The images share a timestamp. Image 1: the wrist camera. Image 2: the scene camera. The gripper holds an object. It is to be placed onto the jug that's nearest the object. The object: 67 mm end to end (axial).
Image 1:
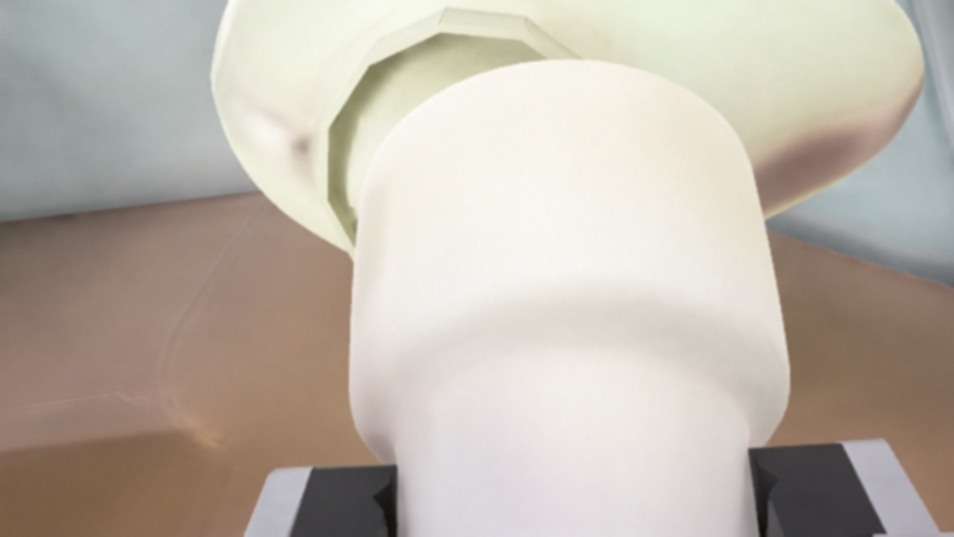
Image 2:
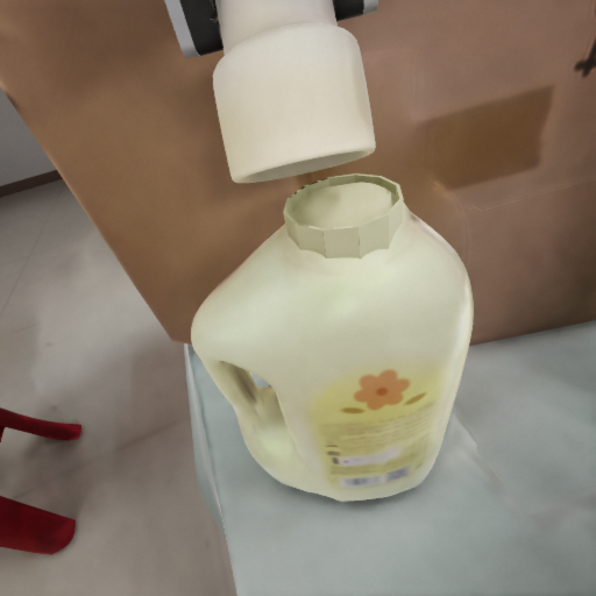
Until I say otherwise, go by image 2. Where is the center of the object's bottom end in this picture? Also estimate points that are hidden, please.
x=303, y=168

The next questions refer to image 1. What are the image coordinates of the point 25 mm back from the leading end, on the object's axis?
x=562, y=347

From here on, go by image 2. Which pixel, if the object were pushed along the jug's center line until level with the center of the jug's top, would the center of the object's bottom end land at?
x=309, y=204

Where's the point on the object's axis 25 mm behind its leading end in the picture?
x=290, y=100

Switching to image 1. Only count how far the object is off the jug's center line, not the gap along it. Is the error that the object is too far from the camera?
No

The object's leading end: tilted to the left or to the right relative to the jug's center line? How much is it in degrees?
Left, 4 deg

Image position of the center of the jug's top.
x=468, y=179

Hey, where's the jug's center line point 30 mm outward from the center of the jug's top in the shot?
x=453, y=253

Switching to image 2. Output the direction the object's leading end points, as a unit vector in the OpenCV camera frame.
[0.20, 0.94, 0.29]

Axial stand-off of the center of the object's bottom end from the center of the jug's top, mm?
15.6 mm

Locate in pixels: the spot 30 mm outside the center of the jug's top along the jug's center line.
x=333, y=122

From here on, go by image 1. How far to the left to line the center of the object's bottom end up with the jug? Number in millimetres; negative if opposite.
+13.9

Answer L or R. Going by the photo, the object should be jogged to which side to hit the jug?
L

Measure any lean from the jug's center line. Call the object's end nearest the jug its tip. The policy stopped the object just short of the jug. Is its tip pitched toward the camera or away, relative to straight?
Its tip is pitched toward the camera.

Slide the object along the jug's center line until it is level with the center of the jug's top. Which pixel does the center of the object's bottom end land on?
x=553, y=176

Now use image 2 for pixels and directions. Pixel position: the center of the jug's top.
x=341, y=198

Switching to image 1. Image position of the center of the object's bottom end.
x=554, y=211
